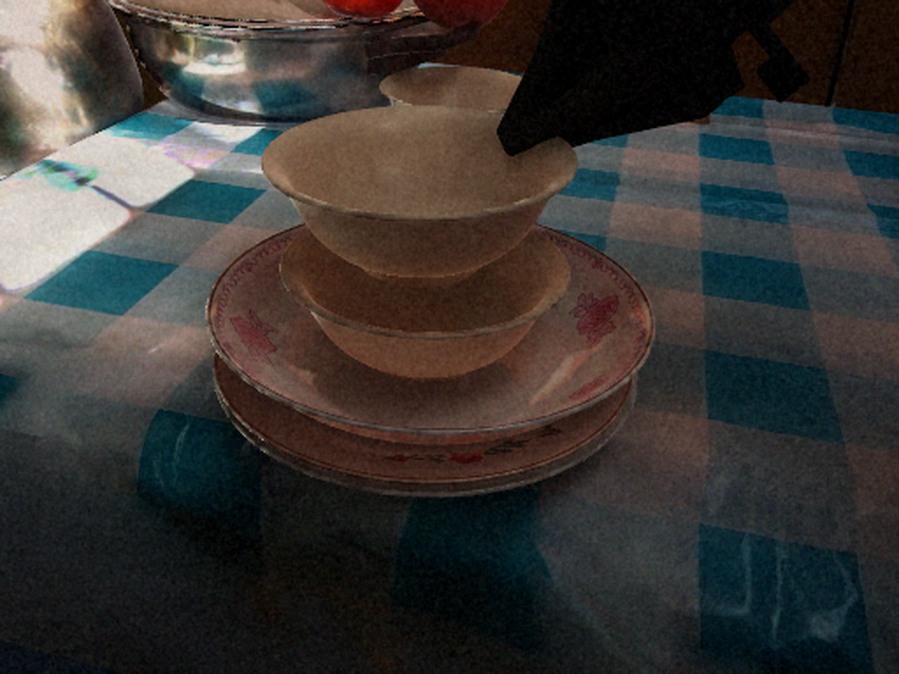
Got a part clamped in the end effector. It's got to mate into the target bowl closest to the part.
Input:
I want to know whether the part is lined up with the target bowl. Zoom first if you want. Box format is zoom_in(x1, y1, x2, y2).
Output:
zoom_in(160, 0, 690, 530)
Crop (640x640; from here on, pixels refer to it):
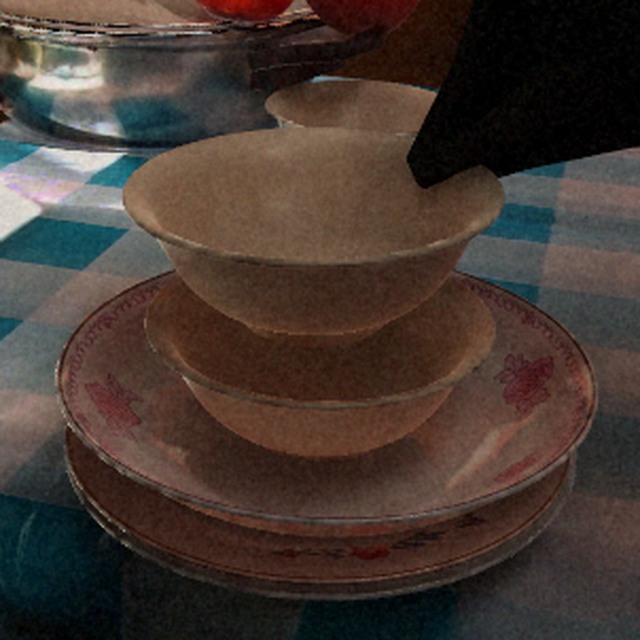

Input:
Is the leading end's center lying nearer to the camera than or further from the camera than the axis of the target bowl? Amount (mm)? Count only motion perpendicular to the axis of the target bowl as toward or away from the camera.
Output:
3.7 mm nearer

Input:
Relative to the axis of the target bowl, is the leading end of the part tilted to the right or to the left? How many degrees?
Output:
1° right
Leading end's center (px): [315, 311]
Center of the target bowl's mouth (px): [323, 314]
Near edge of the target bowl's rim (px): [321, 400]
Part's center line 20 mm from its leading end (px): [315, 254]
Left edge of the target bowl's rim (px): [160, 309]
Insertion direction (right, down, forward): [-0.04, 0.84, 0.54]
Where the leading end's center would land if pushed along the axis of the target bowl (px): [315, 319]
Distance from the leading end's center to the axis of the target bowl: 4.5 mm
